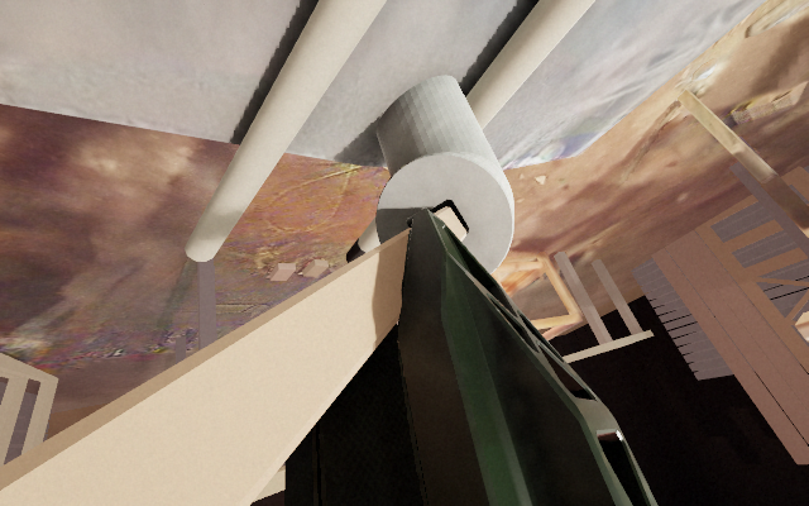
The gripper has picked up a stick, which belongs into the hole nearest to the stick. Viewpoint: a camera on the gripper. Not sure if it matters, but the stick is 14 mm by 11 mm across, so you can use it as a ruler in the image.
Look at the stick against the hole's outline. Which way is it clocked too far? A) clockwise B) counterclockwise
B
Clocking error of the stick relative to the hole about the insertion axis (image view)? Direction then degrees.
CCW 4 deg
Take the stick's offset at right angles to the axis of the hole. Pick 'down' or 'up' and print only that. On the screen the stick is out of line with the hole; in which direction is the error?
down
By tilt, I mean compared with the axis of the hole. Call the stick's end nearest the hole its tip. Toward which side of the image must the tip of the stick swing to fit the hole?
Left
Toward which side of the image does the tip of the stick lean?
Right
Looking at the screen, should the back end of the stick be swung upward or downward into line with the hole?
downward
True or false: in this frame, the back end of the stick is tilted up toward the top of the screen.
True
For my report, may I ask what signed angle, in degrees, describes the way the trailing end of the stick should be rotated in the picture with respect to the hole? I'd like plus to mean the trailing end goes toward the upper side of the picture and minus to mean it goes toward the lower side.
-2°
